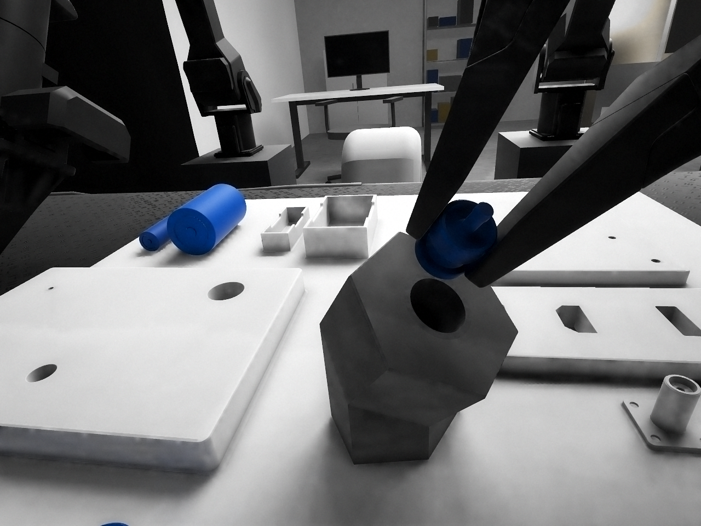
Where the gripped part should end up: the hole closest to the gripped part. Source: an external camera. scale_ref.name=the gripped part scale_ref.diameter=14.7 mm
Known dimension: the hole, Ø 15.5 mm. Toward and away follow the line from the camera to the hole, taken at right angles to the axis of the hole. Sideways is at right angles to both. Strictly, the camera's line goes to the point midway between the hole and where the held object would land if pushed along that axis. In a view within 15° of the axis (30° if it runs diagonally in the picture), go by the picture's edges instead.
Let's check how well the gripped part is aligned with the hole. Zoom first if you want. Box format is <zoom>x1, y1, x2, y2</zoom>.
<zoom>320, 150, 580, 410</zoom>
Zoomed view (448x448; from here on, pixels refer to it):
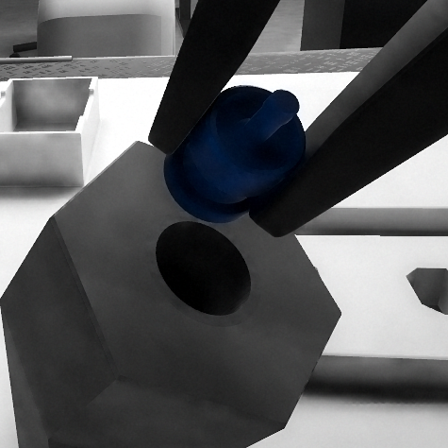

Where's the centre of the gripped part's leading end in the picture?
(210,177)

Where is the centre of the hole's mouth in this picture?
(203,266)

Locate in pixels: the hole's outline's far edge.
(228,238)

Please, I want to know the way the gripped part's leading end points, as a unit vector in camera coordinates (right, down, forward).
[-0.18, 0.37, 0.91]

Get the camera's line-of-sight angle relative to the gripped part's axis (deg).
33°

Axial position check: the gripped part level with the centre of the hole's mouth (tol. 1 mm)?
no

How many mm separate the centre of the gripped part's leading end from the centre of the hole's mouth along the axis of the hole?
7.1 mm

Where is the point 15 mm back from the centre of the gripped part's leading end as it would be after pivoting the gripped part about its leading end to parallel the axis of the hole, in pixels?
(269,109)

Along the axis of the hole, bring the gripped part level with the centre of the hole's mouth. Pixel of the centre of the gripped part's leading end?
(186,204)

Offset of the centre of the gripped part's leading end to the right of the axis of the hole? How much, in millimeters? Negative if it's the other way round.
-8.1

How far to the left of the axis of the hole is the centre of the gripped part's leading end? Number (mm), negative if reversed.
8.1

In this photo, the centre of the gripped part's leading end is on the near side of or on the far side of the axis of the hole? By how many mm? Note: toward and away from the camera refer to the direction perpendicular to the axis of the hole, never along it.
far side, 7.3 mm

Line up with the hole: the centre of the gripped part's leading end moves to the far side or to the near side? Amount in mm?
near side, 7.3 mm

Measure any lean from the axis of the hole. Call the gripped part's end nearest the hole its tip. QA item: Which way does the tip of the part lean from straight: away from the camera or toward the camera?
The tip leans 17° away from the camera.

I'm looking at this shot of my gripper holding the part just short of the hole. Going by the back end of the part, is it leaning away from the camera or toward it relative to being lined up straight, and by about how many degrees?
Toward the camera, 17°
